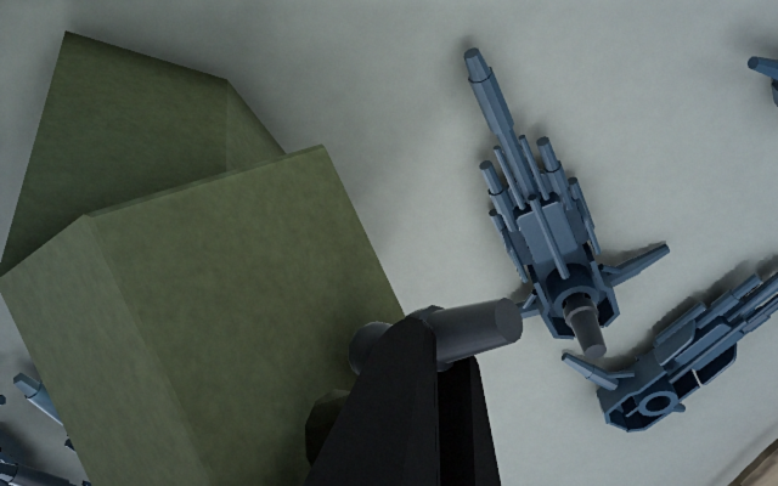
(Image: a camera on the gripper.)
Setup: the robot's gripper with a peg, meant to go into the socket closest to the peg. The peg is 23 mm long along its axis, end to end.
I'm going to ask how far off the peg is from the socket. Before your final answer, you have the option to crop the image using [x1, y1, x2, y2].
[190, 36, 640, 486]
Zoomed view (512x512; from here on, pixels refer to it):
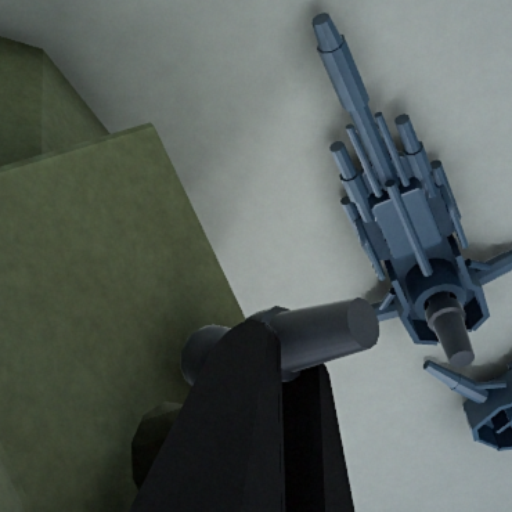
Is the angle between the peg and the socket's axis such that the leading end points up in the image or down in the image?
Up
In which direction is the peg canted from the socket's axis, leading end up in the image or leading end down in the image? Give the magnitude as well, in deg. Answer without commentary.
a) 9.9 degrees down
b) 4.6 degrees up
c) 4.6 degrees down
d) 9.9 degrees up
b
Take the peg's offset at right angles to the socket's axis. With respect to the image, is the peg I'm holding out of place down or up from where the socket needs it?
up
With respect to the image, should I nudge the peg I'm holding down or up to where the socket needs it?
down
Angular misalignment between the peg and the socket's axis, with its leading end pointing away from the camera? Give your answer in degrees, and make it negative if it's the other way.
-0.3
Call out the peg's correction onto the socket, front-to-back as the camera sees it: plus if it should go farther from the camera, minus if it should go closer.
-3 mm
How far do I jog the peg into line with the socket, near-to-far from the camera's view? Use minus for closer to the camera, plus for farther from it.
-3 mm
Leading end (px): (190, 366)
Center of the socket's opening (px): (181, 464)
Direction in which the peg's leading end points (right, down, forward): [-0.71, 0.25, 0.66]
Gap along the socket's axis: 3 mm
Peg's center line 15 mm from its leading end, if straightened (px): (293, 328)
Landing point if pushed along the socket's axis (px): (172, 372)
